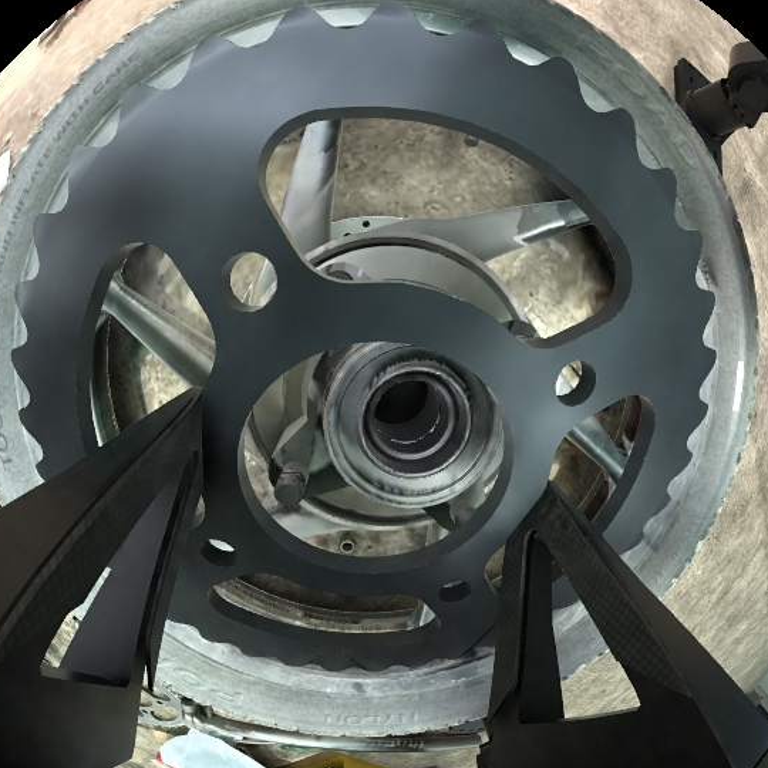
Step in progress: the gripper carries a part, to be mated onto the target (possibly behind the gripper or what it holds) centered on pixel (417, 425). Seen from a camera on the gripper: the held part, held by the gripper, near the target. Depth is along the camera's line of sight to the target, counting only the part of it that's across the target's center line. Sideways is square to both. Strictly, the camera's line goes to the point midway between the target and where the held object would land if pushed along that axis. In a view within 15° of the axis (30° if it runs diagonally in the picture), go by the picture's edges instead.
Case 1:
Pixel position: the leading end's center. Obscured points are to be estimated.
[376, 466]
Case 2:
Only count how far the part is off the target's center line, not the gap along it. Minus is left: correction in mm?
14 mm
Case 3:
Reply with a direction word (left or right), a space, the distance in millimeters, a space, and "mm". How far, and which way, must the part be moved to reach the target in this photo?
right 14 mm
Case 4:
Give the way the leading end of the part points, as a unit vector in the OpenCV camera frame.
[-0.09, -0.47, 0.88]
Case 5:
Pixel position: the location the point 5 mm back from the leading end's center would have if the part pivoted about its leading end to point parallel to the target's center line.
[377, 475]
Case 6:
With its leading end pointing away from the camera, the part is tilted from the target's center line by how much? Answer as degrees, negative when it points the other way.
-11
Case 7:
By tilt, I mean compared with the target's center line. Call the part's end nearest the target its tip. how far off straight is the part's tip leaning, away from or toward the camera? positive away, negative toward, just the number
-11°
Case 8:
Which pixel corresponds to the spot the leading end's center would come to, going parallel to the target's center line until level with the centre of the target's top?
[370, 433]
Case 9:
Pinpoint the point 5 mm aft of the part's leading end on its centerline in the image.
[377, 479]
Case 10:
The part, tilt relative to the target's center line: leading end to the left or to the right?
right
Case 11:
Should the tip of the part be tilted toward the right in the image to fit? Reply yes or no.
no
